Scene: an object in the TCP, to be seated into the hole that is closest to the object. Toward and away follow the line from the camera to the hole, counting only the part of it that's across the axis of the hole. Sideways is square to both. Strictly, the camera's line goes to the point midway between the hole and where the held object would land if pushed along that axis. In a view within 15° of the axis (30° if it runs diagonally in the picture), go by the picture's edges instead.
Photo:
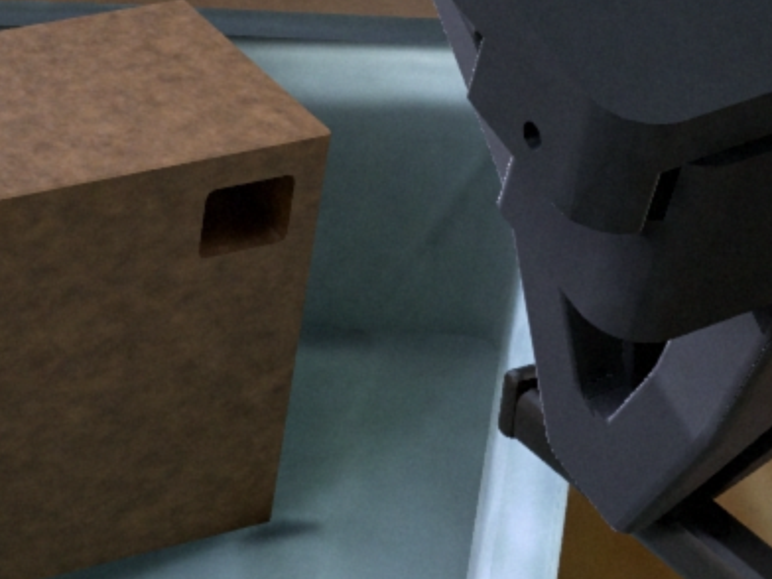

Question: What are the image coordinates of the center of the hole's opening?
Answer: [246, 216]

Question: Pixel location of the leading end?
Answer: [538, 388]

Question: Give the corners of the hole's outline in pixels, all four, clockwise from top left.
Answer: [206, 191], [296, 173], [286, 241], [197, 259]

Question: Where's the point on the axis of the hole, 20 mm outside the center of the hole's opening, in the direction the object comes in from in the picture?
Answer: [337, 301]

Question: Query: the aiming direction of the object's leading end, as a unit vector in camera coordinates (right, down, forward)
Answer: [-0.56, -0.48, 0.68]

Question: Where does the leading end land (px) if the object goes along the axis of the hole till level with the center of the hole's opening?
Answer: [272, 145]

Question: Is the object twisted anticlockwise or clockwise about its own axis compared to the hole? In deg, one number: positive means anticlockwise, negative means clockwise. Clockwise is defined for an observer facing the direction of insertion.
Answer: 1

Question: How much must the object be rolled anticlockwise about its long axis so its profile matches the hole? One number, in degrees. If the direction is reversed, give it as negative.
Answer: -1

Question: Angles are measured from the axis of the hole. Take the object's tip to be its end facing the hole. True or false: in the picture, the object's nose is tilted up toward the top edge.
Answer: False
